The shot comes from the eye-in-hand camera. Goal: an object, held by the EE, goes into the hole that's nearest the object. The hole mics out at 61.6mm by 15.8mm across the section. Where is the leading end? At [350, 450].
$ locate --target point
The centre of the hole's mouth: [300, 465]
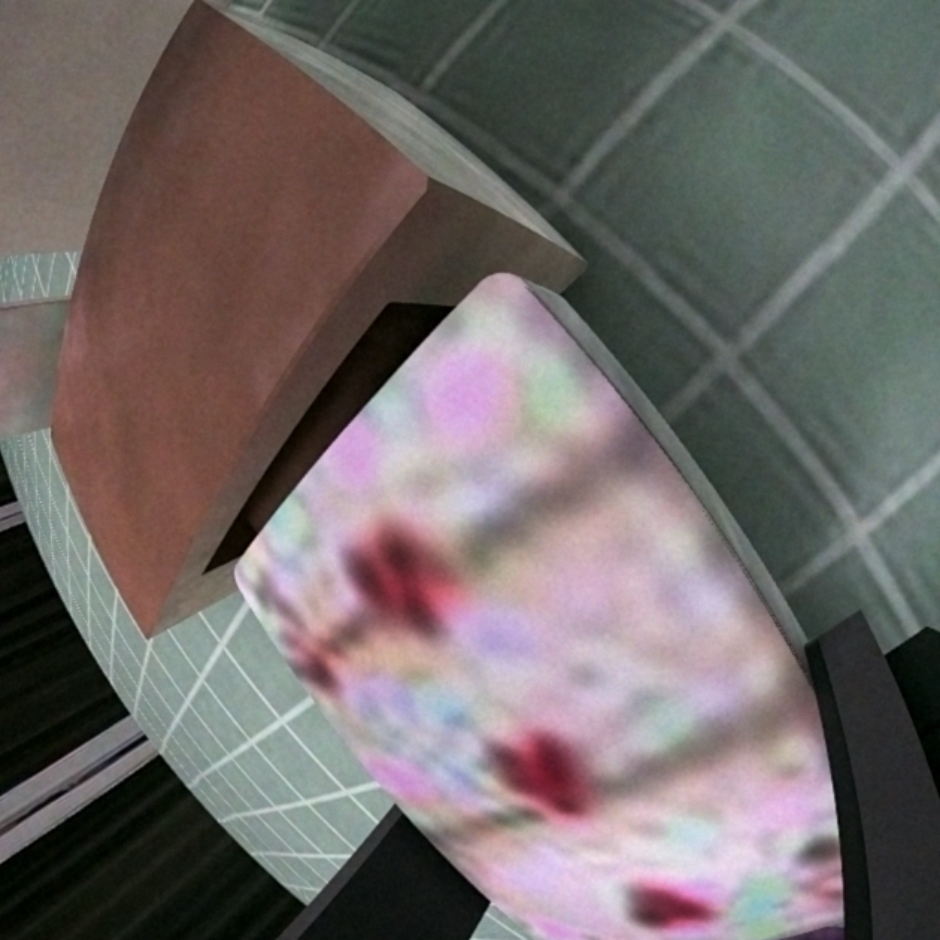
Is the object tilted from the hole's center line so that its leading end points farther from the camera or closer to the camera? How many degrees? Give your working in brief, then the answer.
Leading end at [350, 450]
50 mm back along its center line: [594, 779]
If it were straight, that would be at [598, 763]
The difference has a component of 9.4 px closer to the camera
At about 4.03 px/mm, that's 9.4 / 4.03 = 2.3 mm
Its rear end leans asin(2.3 / 50) = 3° that way, so its leading end points farther from the camera
Answer: 3° farther
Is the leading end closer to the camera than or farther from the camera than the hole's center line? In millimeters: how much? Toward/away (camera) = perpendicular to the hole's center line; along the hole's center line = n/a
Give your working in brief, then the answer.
Leading end at [350, 450], hole at [300, 465]
Gap along the axis ≈ 5.6 mm
Pushed straight in, it lands at [325, 414]
Its miss has a component of 27.2 px closer to the camera
Scale that way ≈ 2.45 px/mm
Offset = 27.2 / 2.45 = 11.1 mm
Answer: 11.1 mm closer
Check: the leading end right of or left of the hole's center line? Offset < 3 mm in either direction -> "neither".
Right
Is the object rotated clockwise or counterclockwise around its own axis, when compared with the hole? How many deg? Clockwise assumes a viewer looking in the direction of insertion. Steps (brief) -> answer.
Across its leading end, its midline runs from [259, 559] to [518, 272]
Matched to the hole, that would run from [264, 557] to [514, 270]
So it's rolled about 2° clockwise
Answer: 2° clockwise
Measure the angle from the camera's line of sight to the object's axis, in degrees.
72
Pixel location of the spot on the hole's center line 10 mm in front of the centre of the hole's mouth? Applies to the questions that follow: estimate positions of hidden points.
[340, 522]
